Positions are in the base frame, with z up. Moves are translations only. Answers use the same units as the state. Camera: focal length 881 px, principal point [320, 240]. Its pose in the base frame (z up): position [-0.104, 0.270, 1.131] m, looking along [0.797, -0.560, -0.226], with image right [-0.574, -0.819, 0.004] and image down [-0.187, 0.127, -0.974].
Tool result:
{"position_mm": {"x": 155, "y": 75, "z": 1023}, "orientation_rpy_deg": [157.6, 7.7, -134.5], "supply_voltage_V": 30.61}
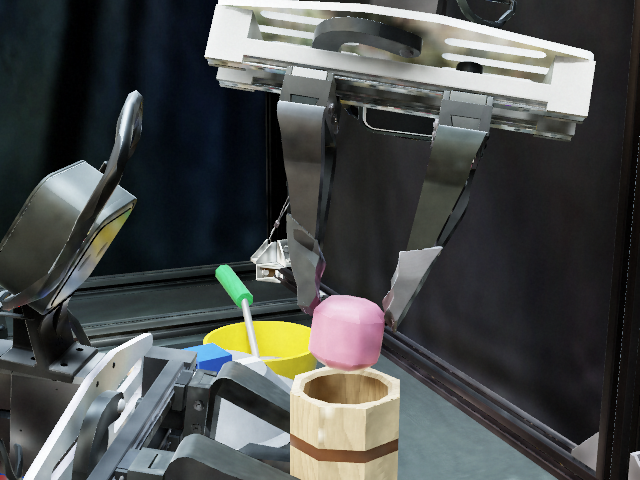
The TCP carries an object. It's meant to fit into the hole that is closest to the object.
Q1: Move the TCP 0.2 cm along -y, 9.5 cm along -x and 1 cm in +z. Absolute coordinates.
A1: {"x": 60, "y": 73, "z": 1033}
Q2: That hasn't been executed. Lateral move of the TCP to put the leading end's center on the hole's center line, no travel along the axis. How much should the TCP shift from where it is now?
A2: {"x": -3, "y": 0, "z": 0}
